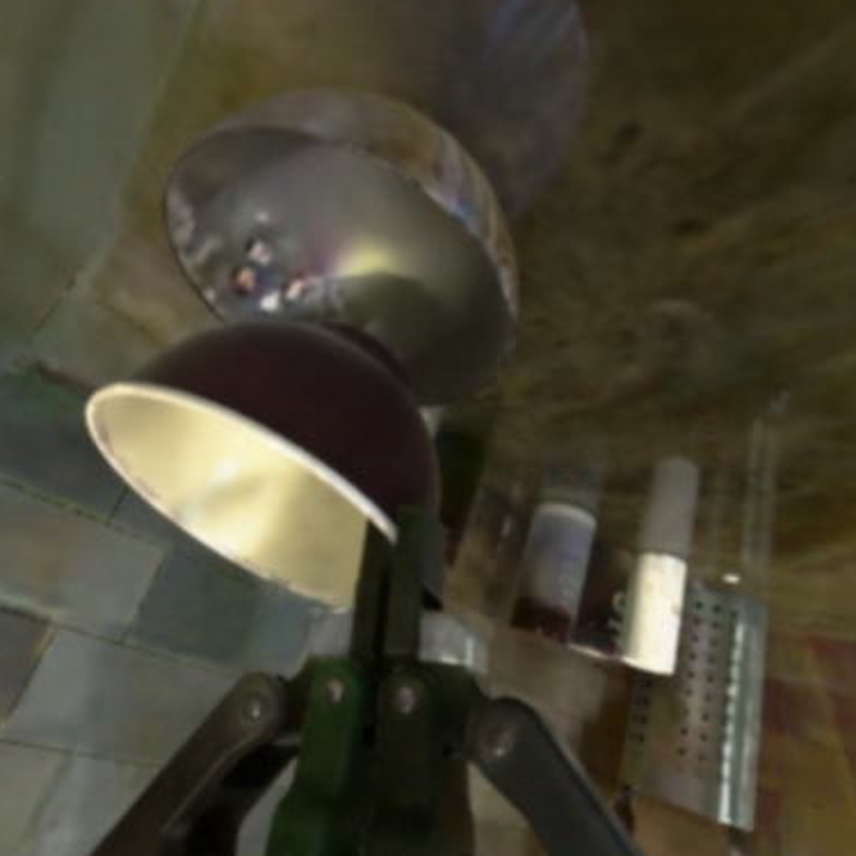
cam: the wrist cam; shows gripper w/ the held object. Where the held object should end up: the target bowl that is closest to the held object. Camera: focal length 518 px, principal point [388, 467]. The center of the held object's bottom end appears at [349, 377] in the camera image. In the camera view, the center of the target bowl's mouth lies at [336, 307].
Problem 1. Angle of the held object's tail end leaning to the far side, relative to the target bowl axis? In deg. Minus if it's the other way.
-8

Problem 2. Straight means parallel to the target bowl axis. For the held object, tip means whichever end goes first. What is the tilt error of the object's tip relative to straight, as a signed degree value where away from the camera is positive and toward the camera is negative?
+8°

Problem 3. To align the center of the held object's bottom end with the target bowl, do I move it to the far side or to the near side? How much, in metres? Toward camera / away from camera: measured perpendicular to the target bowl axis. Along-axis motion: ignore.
Near side, 0.0207 m

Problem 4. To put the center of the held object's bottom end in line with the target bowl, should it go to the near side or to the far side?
Near side

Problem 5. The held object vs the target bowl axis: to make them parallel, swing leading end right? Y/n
No

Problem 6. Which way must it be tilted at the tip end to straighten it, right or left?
left

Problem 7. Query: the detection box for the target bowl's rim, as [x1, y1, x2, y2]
[165, 133, 510, 405]

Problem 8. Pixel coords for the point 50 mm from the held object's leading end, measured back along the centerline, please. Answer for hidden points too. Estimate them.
[281, 480]

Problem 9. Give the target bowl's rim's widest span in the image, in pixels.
380 px

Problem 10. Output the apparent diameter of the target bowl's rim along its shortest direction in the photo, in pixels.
223 px

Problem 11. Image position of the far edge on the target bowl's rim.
[309, 380]

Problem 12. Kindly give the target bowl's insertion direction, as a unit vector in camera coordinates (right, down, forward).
[0.32, -0.88, 0.35]

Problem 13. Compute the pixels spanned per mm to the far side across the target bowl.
1.7

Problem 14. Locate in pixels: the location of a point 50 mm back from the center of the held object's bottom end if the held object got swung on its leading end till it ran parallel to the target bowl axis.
[298, 496]

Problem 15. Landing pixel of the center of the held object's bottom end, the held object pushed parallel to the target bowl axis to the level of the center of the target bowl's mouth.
[359, 354]
